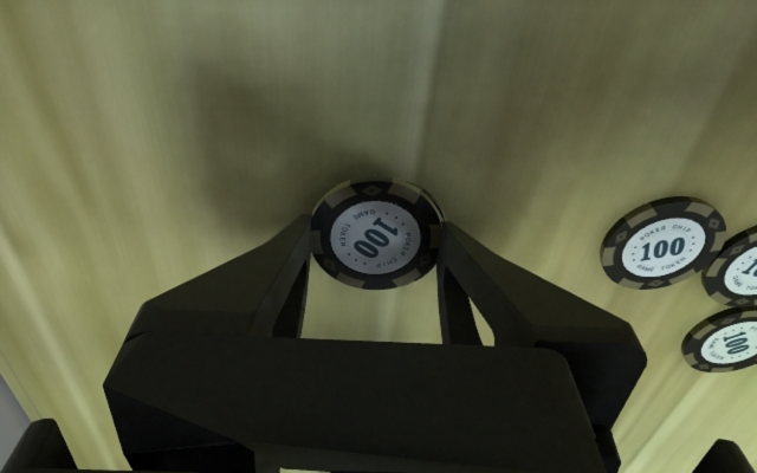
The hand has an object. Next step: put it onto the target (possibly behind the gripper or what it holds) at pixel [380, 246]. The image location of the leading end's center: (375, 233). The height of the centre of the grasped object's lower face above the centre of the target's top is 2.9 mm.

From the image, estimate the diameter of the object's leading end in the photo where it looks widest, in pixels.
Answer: 132 px
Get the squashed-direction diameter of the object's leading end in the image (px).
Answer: 108 px
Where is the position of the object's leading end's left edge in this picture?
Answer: (309, 234)
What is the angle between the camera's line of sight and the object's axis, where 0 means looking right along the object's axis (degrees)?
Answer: 35°
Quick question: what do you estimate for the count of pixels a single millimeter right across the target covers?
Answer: 3.2
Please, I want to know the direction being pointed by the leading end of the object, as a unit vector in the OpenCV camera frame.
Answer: [-0.01, -0.58, 0.81]
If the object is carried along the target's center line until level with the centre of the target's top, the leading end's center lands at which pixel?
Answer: (375, 227)
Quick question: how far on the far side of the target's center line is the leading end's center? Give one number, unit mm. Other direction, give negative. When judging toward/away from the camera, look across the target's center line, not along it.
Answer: -8
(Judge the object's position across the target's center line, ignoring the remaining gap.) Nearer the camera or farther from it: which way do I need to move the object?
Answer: Farther from it.
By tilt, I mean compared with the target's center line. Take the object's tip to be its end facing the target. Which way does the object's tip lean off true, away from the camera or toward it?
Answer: Away
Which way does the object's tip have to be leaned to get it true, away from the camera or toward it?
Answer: Toward
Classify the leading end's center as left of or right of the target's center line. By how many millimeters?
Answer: Left, 1 mm
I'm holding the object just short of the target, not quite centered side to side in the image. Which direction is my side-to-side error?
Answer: Leftward.
